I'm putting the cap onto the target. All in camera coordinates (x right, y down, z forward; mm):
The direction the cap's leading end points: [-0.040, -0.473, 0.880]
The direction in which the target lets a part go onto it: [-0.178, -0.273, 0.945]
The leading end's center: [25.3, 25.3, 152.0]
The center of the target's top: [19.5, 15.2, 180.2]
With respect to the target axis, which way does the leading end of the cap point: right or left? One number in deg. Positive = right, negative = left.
8

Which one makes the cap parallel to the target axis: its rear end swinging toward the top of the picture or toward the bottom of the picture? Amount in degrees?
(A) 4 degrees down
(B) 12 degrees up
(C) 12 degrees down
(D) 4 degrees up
B

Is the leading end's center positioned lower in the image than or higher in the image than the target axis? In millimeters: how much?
1.9 mm lower
